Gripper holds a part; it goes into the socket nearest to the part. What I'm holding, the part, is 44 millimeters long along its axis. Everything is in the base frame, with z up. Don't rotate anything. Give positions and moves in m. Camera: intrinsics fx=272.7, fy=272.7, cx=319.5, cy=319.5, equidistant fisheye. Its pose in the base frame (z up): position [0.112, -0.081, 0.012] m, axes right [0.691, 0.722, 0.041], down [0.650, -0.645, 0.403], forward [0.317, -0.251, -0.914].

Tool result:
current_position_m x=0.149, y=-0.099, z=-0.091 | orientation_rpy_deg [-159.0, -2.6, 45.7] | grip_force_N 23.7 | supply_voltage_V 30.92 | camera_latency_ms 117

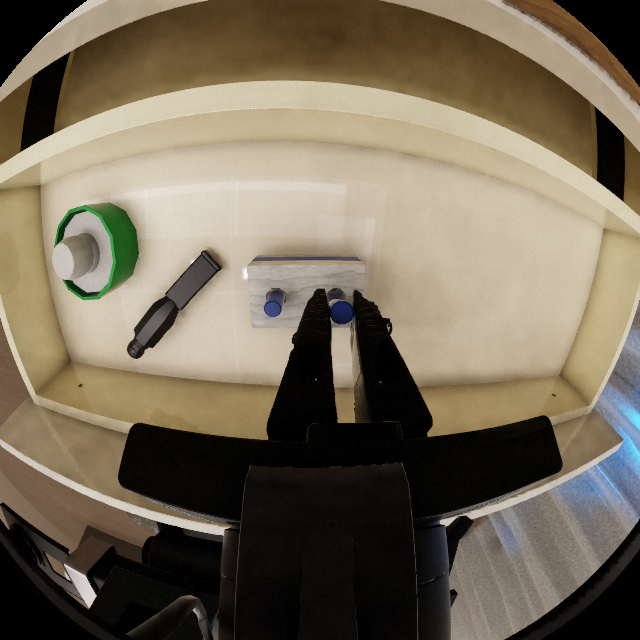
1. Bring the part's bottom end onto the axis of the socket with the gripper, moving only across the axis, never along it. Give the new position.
x=0.147, y=-0.096, z=-0.091
